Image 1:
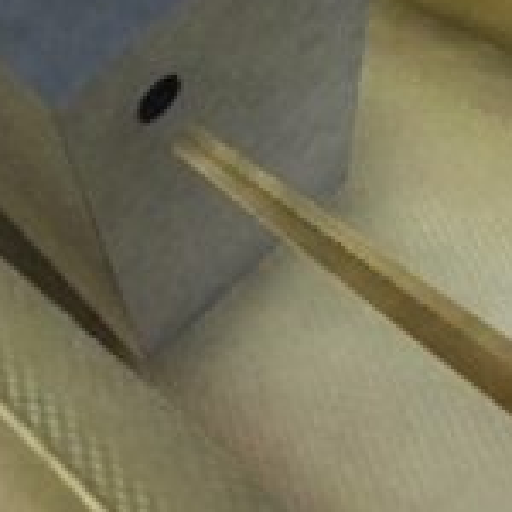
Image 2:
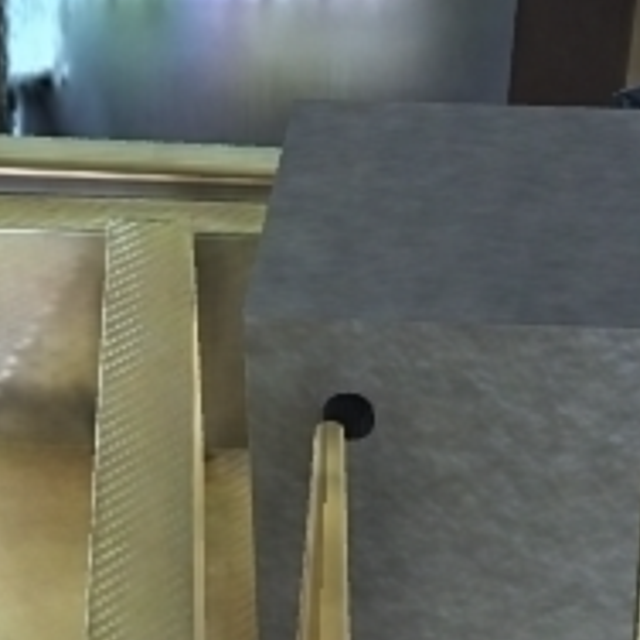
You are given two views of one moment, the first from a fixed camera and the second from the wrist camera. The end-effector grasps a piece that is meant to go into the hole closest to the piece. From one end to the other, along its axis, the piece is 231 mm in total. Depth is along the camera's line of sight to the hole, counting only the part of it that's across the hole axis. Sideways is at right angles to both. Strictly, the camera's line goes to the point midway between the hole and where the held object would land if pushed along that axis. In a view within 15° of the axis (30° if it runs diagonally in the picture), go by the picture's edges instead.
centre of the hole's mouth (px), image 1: [159, 98]
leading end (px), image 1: [182, 136]
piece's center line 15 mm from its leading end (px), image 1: [338, 251]
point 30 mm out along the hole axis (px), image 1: [480, 355]
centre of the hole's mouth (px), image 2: [348, 416]
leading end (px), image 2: [329, 433]
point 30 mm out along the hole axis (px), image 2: [324, 575]
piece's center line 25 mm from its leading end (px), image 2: [325, 572]
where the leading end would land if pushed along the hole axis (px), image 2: [333, 413]
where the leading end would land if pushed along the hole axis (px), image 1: [146, 107]
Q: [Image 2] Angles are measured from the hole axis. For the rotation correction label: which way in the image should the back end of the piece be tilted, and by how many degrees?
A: Left, 4°
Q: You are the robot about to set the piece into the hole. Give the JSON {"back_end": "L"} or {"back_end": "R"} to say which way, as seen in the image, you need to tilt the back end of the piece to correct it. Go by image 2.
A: {"back_end": "L"}
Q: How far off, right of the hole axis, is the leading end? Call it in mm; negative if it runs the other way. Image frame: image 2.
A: -1.6
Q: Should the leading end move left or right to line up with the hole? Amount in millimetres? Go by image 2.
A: right, 1.6 mm
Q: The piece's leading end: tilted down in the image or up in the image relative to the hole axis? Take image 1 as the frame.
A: down
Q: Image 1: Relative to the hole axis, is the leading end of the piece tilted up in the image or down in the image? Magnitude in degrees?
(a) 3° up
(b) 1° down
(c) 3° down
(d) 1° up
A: c
